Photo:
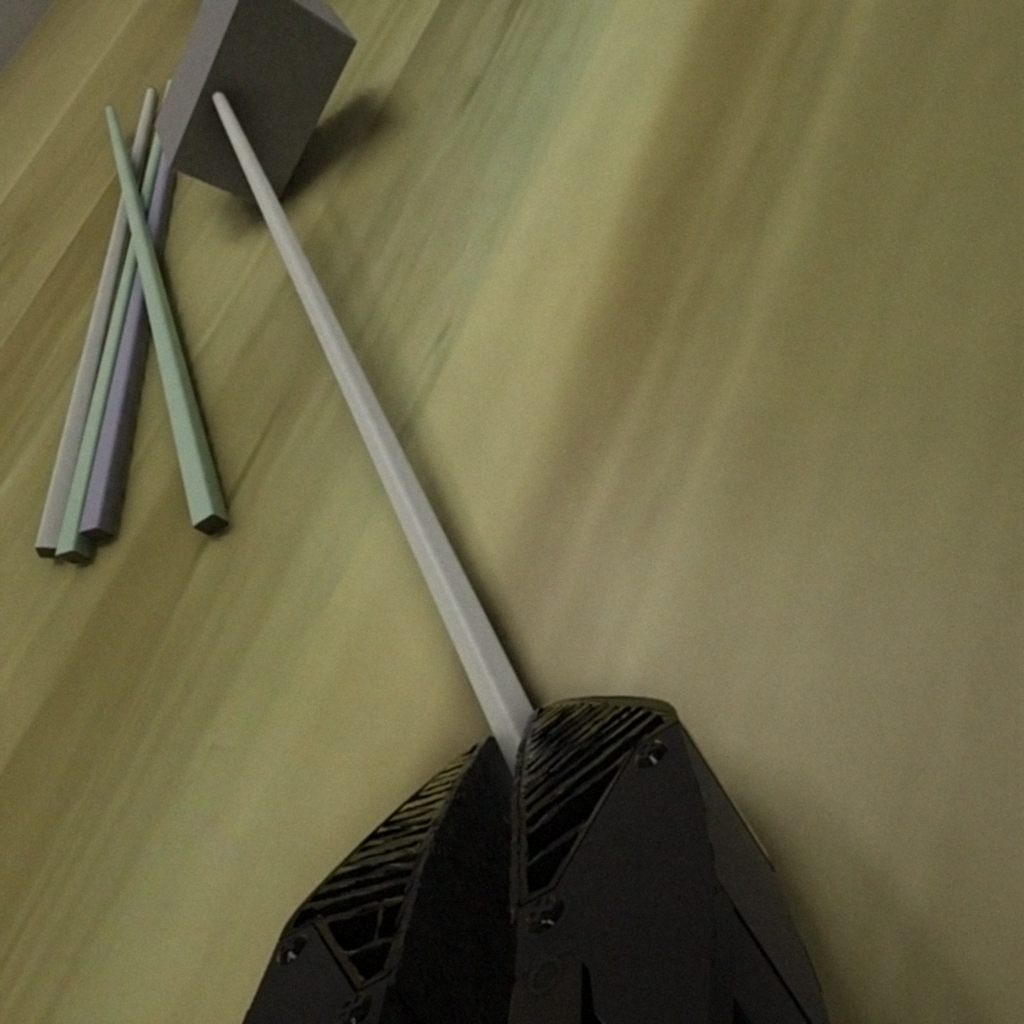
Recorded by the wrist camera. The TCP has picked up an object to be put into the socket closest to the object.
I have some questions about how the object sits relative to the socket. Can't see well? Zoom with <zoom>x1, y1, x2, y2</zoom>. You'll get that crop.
<zoom>160, 30, 270, 140</zoom>
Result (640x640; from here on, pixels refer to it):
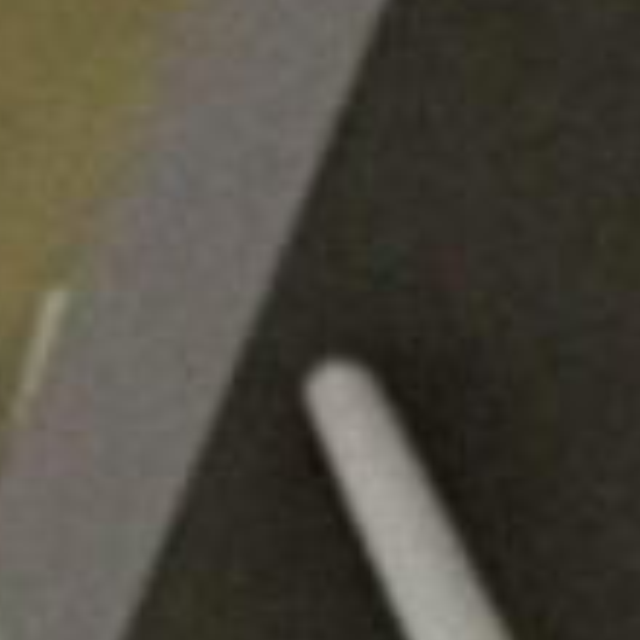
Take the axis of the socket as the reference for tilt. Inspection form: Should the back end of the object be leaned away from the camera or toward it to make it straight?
The back end should be leaned 9.0° toward the camera.
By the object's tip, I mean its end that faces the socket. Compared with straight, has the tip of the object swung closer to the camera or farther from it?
closer
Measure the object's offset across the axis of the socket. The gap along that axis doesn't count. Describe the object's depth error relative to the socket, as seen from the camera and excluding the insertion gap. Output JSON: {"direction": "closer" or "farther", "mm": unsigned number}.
{"direction": "closer", "mm": 3}
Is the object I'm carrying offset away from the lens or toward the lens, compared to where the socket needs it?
It's offset toward the lens.
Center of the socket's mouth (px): (357, 436)
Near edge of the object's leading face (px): (324, 353)
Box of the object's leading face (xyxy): [302, 351, 377, 423]
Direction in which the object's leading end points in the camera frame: [-0.43, -0.80, 0.42]
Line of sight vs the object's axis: 32.4°
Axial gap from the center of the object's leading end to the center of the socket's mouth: 1 mm
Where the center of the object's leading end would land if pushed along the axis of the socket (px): (334, 376)
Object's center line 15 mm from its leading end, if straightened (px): (396, 509)
